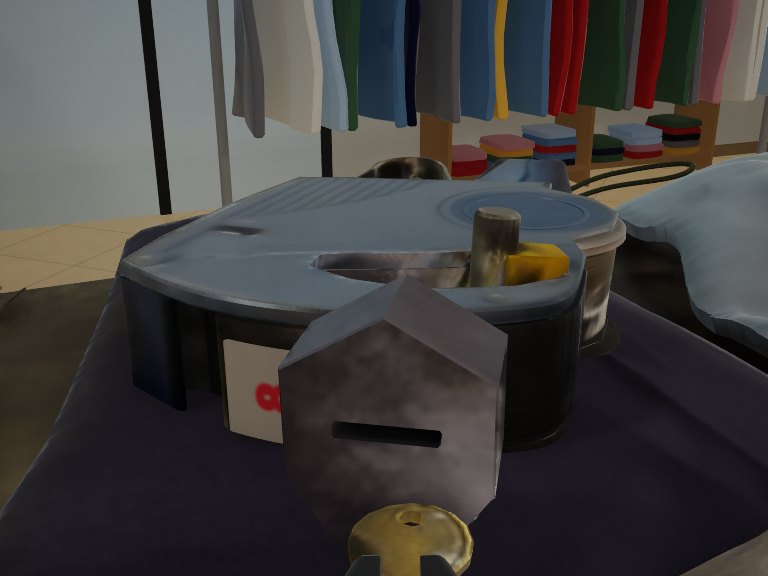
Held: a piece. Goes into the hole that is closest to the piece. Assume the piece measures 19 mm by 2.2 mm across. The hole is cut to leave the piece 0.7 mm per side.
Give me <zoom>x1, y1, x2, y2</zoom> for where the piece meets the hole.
<zoom>280, 206, 650, 576</zoom>
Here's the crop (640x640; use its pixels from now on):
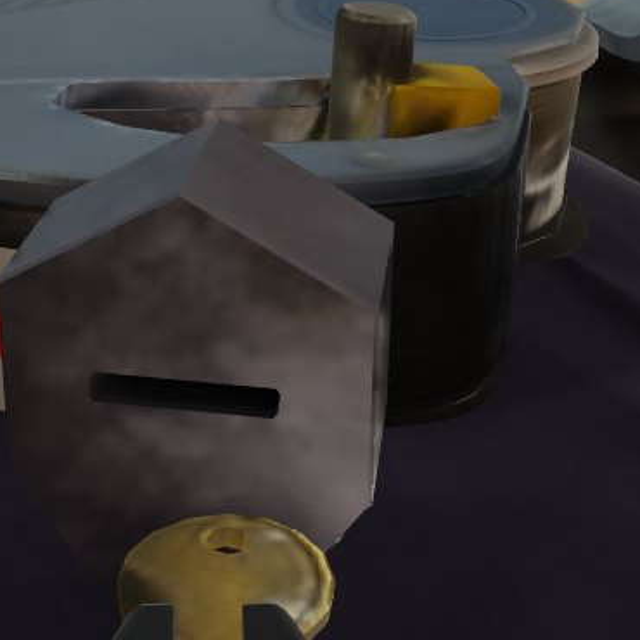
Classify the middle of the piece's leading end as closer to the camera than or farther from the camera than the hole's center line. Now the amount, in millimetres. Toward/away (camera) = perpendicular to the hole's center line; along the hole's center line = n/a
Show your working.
Leading end at [224, 521], hole at [183, 395]
Gap along the axis ≈ 17.4 mm
Pushed straight in, it lands at [254, 422]
Its miss has a component of 1.0 px farther from the camera
Scale that way ≈ 8.17 px/mm
Offset = 1.0 / 8.17 = 0.1 mm
=> 0.1 mm farther
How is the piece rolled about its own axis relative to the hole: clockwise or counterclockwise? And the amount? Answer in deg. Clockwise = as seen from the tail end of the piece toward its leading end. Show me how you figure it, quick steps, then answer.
Across its leading end, its midline runs from [170, 521] to [278, 520]
Matched to the hole, that would run from [170, 520] to [278, 521]
So it's rolled about 1° counterclockwise
=> 1° counterclockwise
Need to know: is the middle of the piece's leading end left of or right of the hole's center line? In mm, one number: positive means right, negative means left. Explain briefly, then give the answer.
Leading end at [224, 521], hole at [183, 395]
Gap along the axis ≈ 17.4 mm
Pushed straight in, it lands at [254, 422]
Its miss has a component of 75.9 px right
Scale that way ≈ 9.64 px/mm
Offset = 75.9 / 9.64 = 7.9 mm
=> 7.9
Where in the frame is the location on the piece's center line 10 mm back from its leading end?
[222, 591]
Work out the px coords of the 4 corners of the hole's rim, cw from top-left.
[87, 371], [280, 389], [280, 419], [89, 401]
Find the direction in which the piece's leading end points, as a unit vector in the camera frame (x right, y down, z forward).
[0.05, -0.36, 0.93]
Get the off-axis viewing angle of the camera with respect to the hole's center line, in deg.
33
